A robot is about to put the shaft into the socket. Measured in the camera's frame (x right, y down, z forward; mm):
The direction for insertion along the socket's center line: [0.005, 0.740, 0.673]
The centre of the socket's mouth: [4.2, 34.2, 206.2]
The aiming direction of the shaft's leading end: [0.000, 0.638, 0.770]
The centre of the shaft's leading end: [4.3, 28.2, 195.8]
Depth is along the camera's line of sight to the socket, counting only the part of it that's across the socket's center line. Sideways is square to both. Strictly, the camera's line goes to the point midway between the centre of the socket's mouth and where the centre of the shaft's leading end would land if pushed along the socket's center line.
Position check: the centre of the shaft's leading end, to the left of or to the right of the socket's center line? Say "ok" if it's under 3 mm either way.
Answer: ok
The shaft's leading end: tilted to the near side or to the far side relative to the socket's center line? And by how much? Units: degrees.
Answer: 8 degrees to the far side
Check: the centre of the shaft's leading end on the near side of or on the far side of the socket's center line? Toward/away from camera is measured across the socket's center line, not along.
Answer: Near side
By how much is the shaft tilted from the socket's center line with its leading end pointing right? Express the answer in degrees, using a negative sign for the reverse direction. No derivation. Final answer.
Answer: -1
